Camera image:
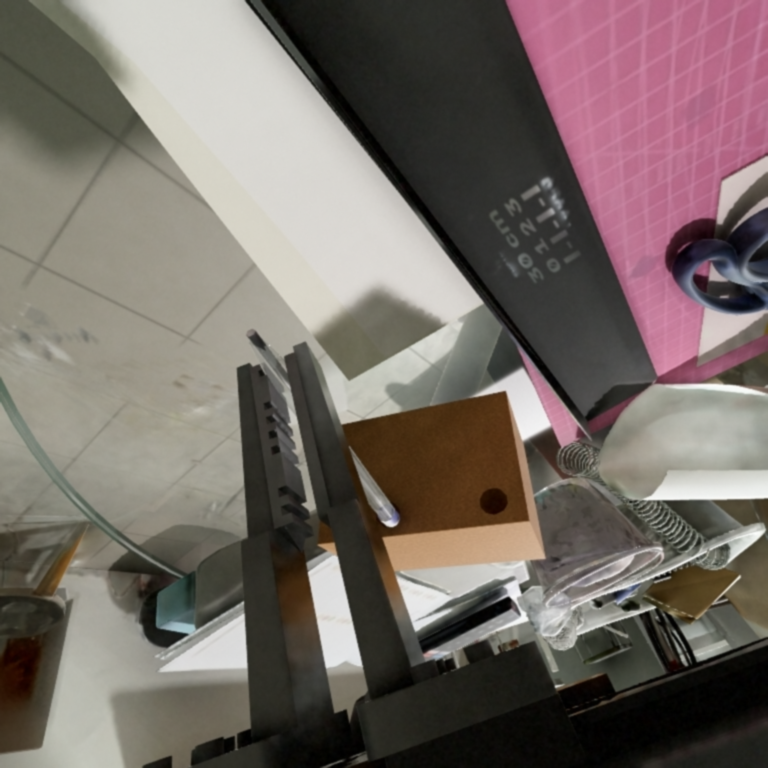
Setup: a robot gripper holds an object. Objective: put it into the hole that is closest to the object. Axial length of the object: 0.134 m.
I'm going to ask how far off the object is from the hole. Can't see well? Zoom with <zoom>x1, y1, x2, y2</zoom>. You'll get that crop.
<zoom>340, 480, 440, 580</zoom>
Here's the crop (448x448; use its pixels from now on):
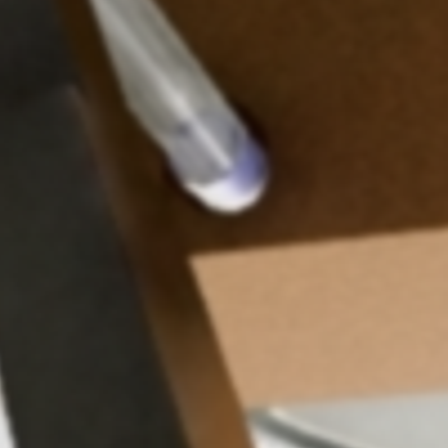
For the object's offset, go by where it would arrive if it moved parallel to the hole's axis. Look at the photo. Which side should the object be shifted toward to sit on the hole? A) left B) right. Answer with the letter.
A
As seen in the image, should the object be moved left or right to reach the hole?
Left
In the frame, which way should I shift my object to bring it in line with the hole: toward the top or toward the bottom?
top
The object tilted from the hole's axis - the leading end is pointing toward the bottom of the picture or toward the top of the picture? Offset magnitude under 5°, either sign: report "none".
none
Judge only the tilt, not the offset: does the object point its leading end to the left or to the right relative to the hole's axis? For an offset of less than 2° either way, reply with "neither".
left
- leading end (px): [232, 173]
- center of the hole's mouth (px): [214, 155]
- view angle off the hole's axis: 29°
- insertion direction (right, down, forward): [0.38, 0.54, 0.75]
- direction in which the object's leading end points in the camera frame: [0.26, 0.55, 0.79]
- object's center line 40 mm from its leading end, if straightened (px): [66, 31]
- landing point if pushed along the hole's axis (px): [241, 181]
